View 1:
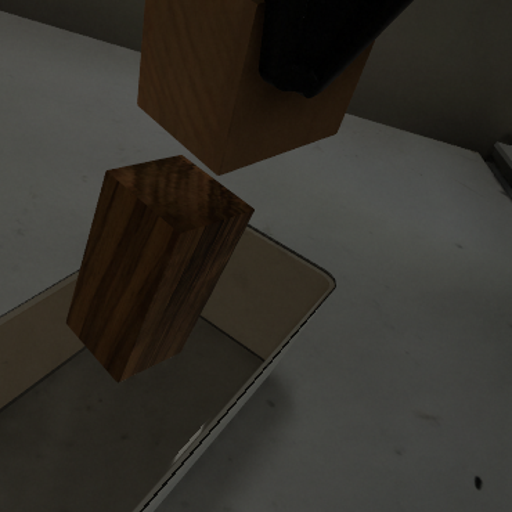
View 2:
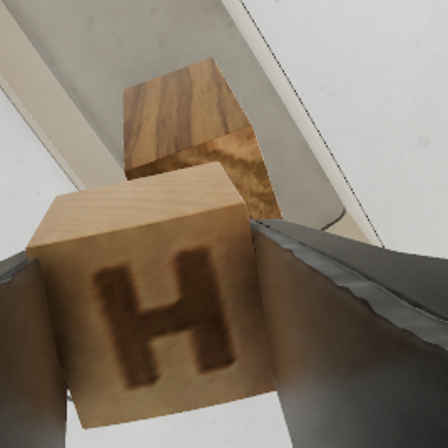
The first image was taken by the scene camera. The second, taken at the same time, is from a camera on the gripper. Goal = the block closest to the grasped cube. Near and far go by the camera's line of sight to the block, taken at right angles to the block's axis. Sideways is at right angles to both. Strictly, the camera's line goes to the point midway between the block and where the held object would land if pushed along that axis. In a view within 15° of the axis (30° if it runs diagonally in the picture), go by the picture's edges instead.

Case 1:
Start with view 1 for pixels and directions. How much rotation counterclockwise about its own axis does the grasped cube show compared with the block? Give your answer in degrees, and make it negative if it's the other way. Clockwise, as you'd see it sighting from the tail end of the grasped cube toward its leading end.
-8
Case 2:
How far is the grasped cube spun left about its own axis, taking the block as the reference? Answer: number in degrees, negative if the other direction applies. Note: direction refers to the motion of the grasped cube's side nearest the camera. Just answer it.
8
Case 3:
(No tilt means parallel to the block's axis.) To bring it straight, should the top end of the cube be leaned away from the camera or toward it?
Lean it 10 degrees away from the camera.
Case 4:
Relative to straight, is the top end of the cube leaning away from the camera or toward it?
It leans 10 degrees toward the camera.
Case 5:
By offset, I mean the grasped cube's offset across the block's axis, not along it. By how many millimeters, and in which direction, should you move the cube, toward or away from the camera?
13 mm away from the camera
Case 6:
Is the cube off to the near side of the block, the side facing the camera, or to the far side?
near
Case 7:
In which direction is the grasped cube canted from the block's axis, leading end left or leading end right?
Right
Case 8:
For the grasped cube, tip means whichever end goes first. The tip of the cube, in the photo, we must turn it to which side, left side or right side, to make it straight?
left
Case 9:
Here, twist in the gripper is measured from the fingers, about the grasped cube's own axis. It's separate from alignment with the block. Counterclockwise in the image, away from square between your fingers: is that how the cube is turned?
Yes
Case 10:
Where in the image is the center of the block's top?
(181, 189)
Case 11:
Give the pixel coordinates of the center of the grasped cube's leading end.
(232, 119)
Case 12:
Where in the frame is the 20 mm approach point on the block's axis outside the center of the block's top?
(209, 115)
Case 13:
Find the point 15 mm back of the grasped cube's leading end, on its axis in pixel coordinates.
(250, 45)
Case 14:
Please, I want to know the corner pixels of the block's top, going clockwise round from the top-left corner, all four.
(104, 169), (182, 153), (257, 209), (179, 234)
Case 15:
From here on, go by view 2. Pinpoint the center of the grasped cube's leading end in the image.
(154, 256)
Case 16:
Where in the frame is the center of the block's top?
(209, 204)
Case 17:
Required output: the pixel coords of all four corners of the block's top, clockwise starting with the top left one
(122, 171), (252, 123), (289, 234), (169, 276)
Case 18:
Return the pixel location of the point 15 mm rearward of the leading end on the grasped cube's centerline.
(156, 287)
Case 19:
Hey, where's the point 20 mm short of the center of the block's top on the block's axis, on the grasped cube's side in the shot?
(223, 253)
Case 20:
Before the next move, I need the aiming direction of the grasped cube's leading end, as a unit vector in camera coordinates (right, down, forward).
[-0.08, -0.05, 1.00]
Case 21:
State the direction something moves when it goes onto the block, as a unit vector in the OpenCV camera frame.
[-0.11, -0.28, 0.95]
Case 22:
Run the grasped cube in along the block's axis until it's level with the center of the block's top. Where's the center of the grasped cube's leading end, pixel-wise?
(148, 192)
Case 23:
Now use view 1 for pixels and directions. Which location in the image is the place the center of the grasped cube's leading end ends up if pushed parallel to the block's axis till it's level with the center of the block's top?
(190, 220)
